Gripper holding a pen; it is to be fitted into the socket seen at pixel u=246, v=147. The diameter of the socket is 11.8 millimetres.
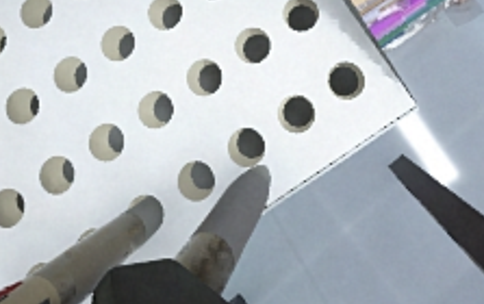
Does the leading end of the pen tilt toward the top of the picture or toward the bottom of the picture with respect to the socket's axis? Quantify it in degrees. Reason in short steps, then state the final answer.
Leading end at [264, 168]
50 mm back along its center line: [208, 259]
If it were straight, that would be at [241, 204]
The difference has a component of 57.8 px toward the bottom of the picture
At about 5.4 px/mm, that's 57.8 / 5.4 = 10.7 mm
Its back end leans asin(10.7 / 50) = 12° that way, so its leading end points toward the top of the picture
Answer: 12° up

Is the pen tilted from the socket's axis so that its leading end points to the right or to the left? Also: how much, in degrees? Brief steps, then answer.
Leading end at [264, 168]
50 mm back along its center line: [208, 259]
If it were straight, that would be at [241, 204]
The difference has a component of 34.4 px to the left
At about 4.93 px/mm, that's 34.4 / 4.93 = 7.0 mm
Its back end leans asin(7.0 / 50) = 8° that way, so its leading end points to the right
Answer: 8° right

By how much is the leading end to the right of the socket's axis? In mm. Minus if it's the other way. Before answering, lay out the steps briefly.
Leading end at [264, 168], socket at [246, 147]
Gap along the axis ≈ 11.6 mm
Pushed straight in, it lands at [267, 163]
Its miss has a component of 21.5 px to the right
Scale that way ≈ 3.19 px/mm
Offset = 21.5 / 3.19 = 6.7 mm
Answer: 6.7

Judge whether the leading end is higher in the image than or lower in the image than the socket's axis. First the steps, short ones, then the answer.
Leading end at [264, 168], socket at [246, 147]
Gap along the axis ≈ 11.6 mm
Pushed straight in, it lands at [267, 163]
Its miss has a component of 15.9 px toward the bottom of the picture
Scale that way ≈ 3.38 px/mm
Offset = 15.9 / 3.38 = 4.7 mm
Answer: Lower

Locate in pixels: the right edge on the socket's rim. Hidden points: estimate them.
[265, 147]

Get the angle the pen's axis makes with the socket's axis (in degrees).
15
